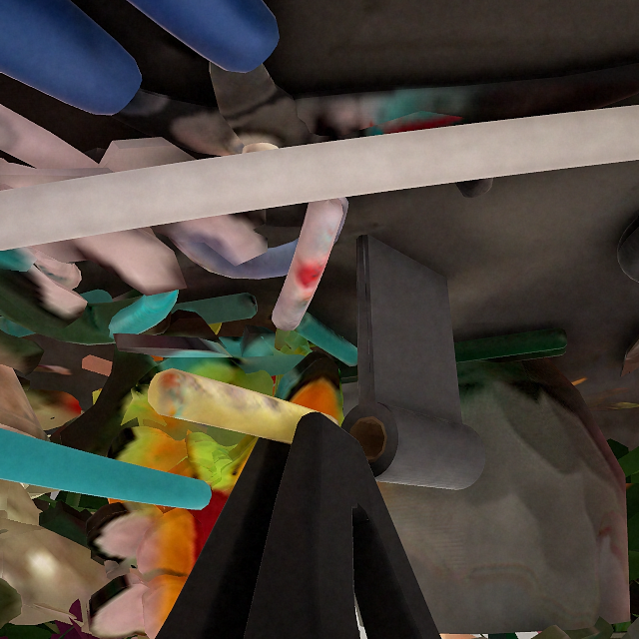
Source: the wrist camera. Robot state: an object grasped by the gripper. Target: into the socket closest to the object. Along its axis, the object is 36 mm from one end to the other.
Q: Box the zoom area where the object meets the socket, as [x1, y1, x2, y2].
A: [180, 320, 470, 610]
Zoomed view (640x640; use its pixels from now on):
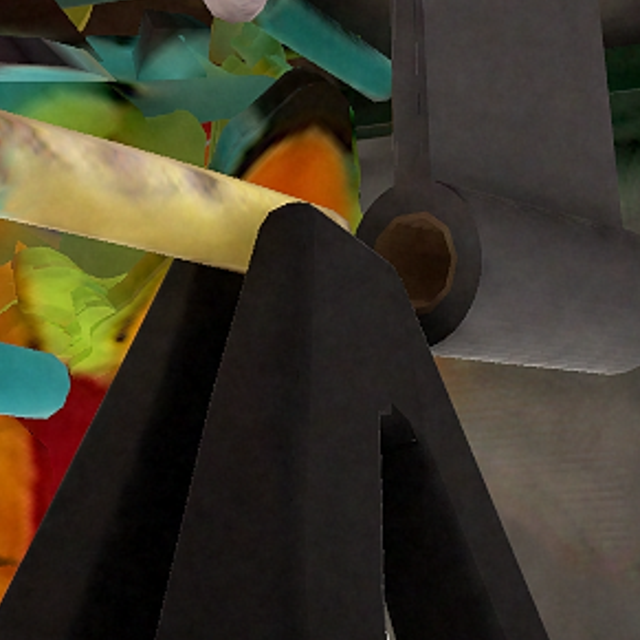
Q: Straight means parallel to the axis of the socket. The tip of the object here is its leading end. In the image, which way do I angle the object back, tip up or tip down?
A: Tip up
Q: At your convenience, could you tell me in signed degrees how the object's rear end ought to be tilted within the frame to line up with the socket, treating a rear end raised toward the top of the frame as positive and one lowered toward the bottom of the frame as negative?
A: -3°
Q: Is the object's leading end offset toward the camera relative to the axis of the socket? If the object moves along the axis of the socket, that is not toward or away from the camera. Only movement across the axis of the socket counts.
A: No
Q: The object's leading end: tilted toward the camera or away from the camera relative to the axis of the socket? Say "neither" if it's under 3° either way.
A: neither
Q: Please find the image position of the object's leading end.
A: (337, 254)
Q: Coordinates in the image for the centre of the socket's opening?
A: (412, 263)
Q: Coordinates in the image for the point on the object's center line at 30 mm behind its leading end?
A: (26, 171)
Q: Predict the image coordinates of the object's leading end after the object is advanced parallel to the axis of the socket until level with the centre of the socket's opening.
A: (394, 264)
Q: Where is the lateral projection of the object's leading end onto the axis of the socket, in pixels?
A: (356, 253)
